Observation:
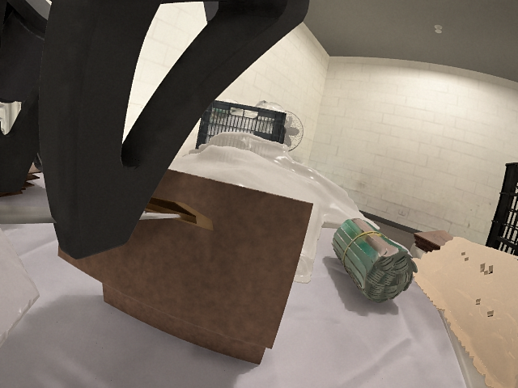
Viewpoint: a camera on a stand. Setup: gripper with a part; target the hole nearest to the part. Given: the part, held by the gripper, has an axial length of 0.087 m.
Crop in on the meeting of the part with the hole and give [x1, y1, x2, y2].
[0, 90, 290, 380]
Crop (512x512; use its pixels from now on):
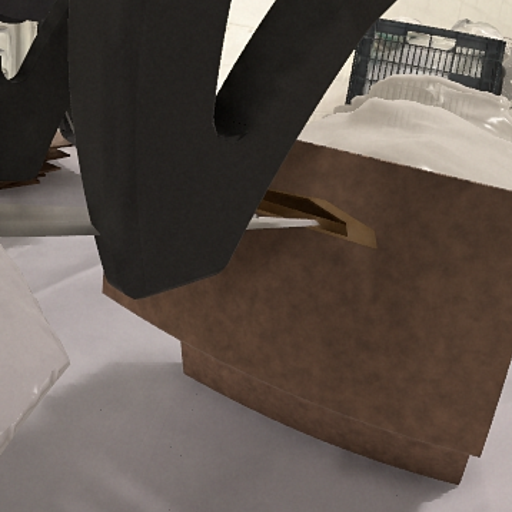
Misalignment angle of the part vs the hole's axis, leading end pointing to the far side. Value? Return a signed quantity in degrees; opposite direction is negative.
1
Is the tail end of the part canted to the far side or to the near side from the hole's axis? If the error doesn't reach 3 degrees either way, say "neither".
neither
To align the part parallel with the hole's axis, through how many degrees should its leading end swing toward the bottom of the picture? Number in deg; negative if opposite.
0
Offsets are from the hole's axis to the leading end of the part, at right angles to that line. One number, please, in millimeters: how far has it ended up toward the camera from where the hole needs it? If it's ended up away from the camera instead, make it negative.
-1.3 mm
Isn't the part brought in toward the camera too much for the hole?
No
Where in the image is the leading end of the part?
(231, 216)
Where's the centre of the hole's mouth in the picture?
(246, 192)
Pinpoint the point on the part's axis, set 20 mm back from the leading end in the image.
(162, 216)
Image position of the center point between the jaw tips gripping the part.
(59, 219)
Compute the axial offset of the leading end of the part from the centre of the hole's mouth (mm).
3.1 mm
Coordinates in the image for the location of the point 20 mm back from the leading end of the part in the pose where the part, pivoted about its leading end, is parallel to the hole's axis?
(159, 217)
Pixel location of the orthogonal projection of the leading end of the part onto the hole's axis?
(237, 192)
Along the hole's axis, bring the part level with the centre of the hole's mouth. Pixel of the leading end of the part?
(240, 216)
